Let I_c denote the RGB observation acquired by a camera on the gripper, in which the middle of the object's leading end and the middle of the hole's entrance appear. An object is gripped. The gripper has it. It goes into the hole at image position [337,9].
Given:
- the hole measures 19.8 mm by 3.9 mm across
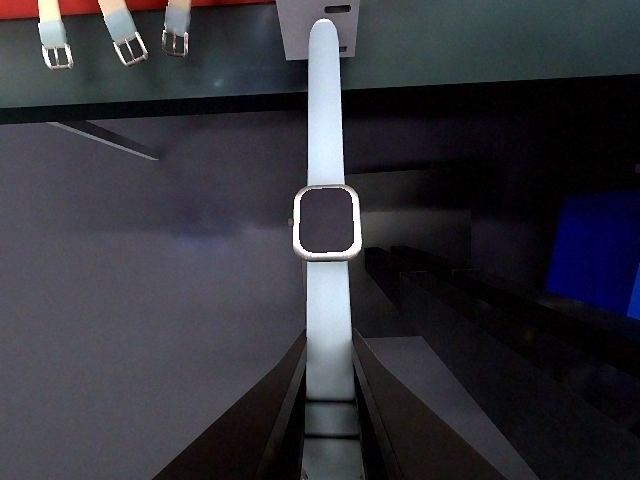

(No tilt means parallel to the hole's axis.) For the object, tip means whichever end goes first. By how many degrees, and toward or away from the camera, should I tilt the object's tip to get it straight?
4 degrees, away from the camera.
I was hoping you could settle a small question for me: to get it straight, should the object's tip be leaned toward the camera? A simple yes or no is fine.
No
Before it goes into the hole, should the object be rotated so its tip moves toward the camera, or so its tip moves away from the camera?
It should be rotated so its tip moves away from the camera.
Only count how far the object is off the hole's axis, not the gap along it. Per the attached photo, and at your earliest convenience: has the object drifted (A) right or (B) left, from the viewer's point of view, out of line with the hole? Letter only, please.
B
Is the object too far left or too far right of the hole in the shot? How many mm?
Left, 11 mm
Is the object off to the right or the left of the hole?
It's off to the left.
